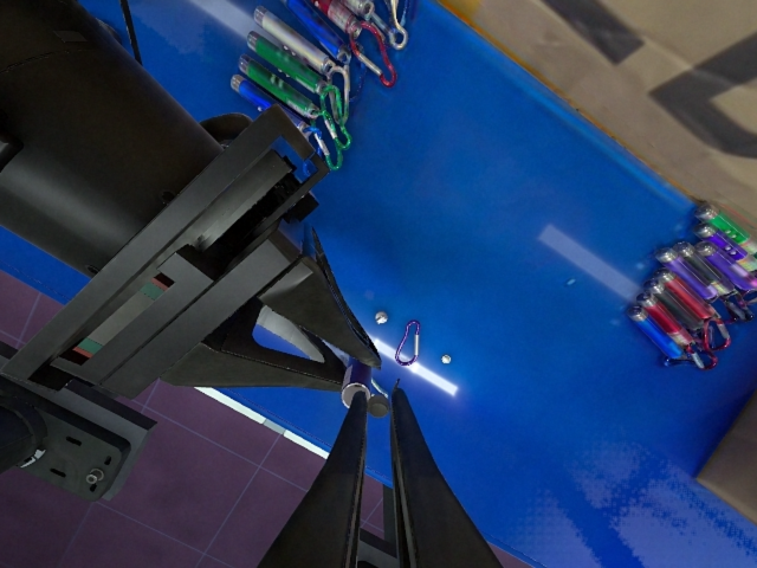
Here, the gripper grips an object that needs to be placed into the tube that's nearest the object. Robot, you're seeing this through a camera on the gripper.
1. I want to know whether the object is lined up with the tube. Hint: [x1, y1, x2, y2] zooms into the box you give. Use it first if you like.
[310, 340, 430, 460]
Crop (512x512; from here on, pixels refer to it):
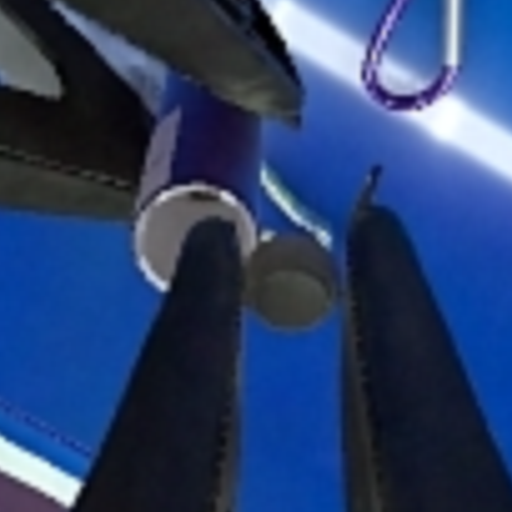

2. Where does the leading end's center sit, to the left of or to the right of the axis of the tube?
Right

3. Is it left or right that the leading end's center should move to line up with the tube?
Left

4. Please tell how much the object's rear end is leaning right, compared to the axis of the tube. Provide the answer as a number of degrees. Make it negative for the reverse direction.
0

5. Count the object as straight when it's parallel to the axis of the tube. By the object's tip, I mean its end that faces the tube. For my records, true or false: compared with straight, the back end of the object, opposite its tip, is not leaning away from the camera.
False

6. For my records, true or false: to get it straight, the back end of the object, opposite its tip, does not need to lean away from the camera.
True

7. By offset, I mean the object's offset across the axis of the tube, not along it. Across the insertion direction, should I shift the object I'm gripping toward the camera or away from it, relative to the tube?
I should shift it away from the camera.

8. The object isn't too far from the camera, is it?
No, it isn't.

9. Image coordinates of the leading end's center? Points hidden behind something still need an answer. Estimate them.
(291, 270)

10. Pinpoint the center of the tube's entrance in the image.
(195, 241)

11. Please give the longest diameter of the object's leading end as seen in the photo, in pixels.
96 px

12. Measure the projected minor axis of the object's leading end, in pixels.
77 px

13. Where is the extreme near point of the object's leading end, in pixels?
(294, 231)

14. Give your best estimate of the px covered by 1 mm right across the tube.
10.1

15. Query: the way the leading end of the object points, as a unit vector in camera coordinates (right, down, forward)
[0.01, -0.31, 0.95]

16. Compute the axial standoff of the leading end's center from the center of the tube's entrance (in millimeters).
8.3 mm

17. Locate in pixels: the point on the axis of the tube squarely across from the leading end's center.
(188, 294)

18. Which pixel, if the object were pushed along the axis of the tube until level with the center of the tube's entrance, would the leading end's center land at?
(291, 219)
